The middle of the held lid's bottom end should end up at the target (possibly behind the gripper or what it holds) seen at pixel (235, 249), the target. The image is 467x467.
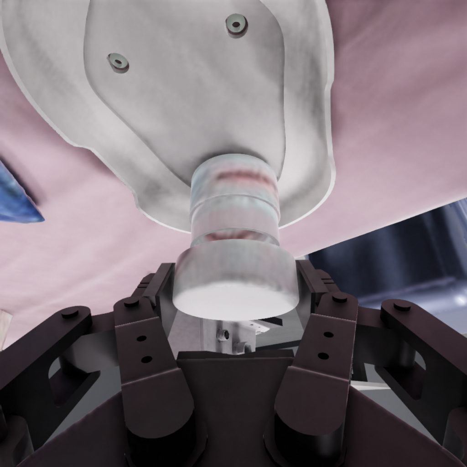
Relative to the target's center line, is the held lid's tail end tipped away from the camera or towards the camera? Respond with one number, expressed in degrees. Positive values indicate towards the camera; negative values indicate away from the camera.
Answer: 0.3
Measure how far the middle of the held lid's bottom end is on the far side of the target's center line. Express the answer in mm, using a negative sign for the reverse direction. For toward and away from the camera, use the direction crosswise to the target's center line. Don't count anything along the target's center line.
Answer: -7.4
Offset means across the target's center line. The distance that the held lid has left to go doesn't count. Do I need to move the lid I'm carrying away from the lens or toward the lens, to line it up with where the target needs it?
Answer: I need to move it away from the lens.
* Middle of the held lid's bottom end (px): (235, 266)
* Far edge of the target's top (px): (235, 267)
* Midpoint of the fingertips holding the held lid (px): (235, 282)
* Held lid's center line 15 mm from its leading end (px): (235, 297)
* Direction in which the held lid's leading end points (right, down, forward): [0.00, -0.88, 0.48]
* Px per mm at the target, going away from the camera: 0.8
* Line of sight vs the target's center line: 64.5 degrees
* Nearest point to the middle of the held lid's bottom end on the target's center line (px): (235, 271)
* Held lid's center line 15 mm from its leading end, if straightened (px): (236, 297)
